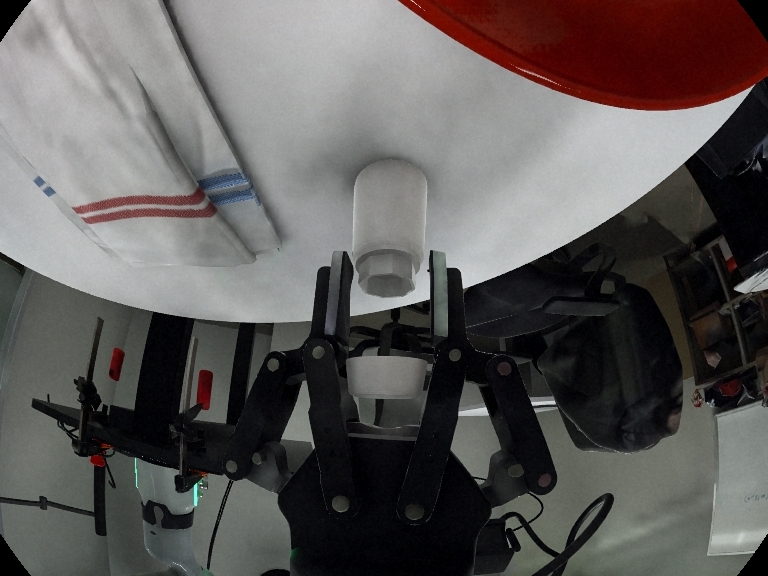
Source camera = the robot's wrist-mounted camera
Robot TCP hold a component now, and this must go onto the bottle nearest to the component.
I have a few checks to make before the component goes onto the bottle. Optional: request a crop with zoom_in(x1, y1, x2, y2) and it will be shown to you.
zoom_in(240, 210, 470, 440)
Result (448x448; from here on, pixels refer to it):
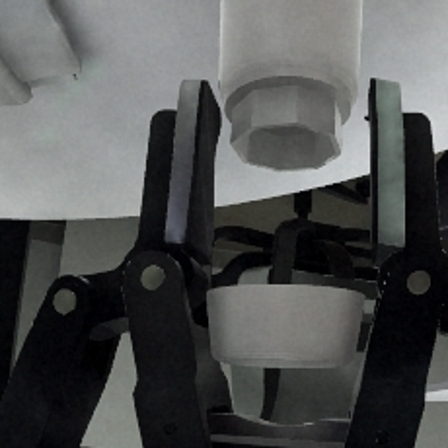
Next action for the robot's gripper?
Tilt the component's tail end 4.5° toward the viewer, pivoting on its leading end. Shift the component 13 mm away from the viewer. Then push it straight on.
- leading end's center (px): [285, 297]
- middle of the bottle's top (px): [286, 149]
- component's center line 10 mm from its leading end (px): [284, 345]
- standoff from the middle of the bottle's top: 40 mm
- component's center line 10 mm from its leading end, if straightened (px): [284, 344]
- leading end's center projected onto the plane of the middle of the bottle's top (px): [289, 125]
